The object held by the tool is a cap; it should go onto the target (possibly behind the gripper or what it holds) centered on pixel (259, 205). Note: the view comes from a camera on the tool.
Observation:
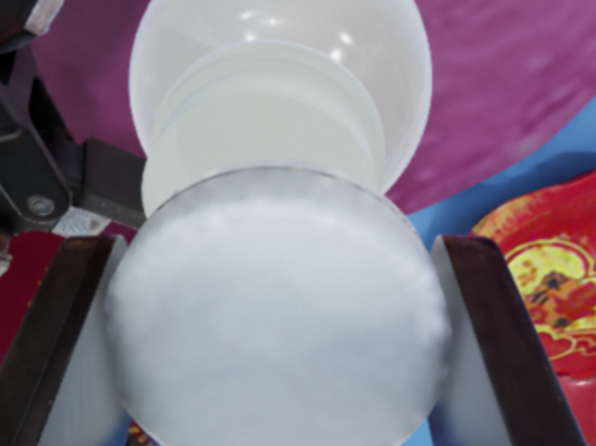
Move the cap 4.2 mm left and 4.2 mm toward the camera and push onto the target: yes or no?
No. Swing the cap's rear end 7.1 degrees away from the camera, pivoting on its leading end. Then make that move, and push it straight on.
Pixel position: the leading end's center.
(278, 302)
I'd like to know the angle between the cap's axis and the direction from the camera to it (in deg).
34.6 degrees
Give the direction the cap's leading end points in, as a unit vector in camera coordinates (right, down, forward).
[0.05, -0.41, 0.91]
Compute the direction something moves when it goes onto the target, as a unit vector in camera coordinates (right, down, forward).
[0.05, -0.52, 0.85]
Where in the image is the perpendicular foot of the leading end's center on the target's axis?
(248, 272)
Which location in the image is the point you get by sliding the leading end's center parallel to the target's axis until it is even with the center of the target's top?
(284, 232)
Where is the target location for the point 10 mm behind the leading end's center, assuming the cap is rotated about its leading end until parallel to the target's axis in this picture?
(274, 361)
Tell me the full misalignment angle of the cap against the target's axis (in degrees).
7.1 degrees
